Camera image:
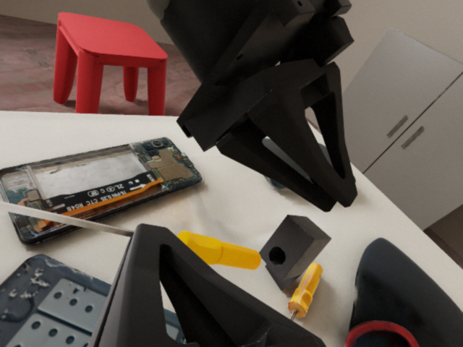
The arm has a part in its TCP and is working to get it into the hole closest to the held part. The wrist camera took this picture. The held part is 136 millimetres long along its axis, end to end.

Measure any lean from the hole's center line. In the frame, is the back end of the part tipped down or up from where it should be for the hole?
up
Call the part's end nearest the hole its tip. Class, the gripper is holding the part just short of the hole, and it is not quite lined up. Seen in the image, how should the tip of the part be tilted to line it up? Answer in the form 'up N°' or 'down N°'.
up 14°
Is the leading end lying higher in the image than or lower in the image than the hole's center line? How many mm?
0.5 mm lower
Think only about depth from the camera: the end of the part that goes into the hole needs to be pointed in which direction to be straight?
Away from the camera
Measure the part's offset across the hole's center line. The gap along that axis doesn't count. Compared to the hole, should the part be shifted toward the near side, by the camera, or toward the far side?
Toward the far side, 2.8 mm.
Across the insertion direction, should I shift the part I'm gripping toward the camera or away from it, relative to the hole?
I should shift it away from the camera.
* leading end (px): (255,260)
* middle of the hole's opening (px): (277,256)
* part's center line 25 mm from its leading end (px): (223,253)
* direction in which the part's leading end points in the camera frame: [0.74, 0.35, 0.57]
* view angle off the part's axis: 44°
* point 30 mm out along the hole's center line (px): (252,260)
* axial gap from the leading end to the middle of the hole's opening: 30.7 mm
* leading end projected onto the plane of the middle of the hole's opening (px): (280,256)
